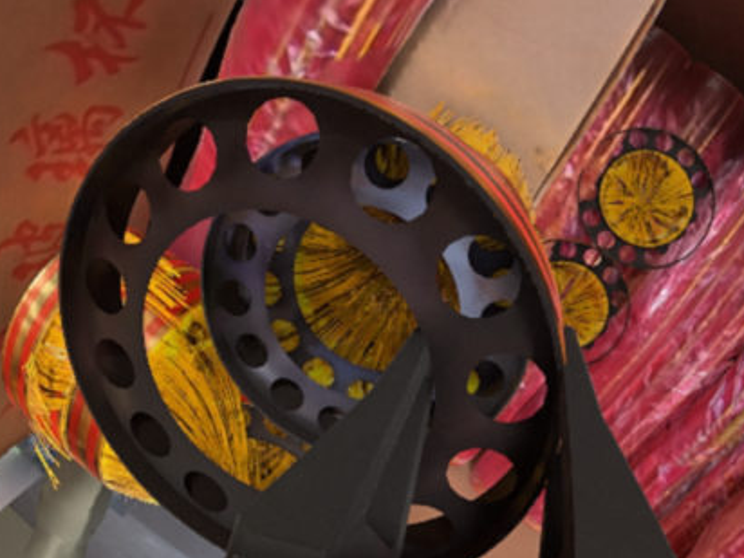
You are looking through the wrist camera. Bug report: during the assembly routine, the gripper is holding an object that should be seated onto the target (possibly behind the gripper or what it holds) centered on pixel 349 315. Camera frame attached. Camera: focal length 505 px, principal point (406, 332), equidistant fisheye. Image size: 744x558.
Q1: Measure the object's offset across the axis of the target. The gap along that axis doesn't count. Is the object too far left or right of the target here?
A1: right
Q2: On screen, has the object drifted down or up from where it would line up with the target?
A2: Up
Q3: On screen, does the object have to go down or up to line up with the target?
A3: Down
